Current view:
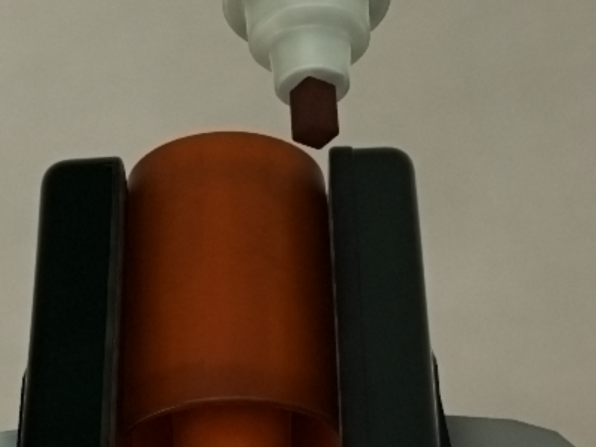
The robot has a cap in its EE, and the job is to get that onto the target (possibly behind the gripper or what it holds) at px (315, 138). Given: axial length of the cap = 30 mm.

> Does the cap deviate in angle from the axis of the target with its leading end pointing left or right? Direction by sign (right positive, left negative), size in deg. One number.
0
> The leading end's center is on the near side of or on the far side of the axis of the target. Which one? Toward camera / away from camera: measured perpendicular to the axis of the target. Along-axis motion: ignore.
Near side
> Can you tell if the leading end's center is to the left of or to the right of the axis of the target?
Left
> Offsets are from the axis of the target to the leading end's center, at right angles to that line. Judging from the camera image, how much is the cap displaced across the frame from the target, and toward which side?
8.8 mm toward the left
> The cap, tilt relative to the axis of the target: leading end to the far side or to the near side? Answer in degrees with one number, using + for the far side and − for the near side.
0
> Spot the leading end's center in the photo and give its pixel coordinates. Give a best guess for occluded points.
(225, 185)
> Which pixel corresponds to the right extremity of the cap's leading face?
(325, 180)
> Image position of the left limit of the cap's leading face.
(126, 190)
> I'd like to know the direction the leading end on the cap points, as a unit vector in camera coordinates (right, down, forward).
[0.01, -0.85, 0.53]
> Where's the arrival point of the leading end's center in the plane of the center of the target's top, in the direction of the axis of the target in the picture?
(222, 89)
